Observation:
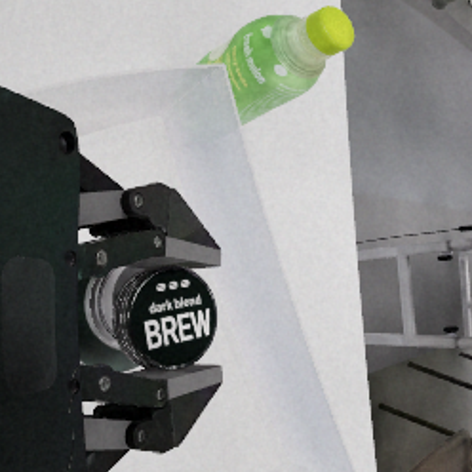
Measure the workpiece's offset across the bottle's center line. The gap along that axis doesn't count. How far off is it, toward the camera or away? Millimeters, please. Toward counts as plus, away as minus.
+2.3 mm
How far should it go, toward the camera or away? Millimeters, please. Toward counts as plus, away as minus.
-2.3 mm
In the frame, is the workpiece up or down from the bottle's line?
It's down from the line in the frame.
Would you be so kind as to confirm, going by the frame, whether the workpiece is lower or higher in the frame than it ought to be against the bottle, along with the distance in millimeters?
Lower, 7.8 mm
